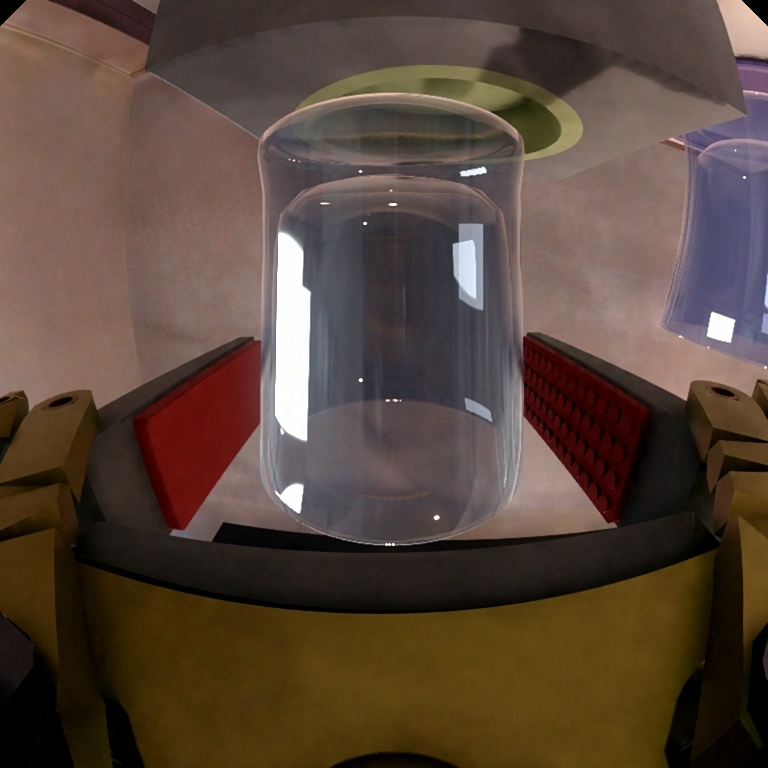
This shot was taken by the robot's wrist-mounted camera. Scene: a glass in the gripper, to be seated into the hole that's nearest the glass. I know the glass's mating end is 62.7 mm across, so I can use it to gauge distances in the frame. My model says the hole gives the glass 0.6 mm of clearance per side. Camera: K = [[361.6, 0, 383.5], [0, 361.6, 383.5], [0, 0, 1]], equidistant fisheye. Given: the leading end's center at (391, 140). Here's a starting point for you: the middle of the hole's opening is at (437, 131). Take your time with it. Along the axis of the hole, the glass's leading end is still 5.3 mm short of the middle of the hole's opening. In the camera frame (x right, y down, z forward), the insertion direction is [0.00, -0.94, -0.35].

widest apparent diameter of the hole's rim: 249 px
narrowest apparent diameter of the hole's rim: 82 px
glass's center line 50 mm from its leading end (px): (391, 337)
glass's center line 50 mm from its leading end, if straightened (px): (390, 337)
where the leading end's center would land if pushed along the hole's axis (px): (391, 121)

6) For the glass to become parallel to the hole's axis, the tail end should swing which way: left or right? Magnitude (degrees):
left, 0.4°

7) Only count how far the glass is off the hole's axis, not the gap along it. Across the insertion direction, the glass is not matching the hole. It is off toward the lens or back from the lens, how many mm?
Toward the lens, 7 mm.

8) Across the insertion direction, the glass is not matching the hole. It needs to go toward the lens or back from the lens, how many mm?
Back from the lens, 7 mm.
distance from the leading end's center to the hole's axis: 1.3 cm
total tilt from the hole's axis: 0.5°
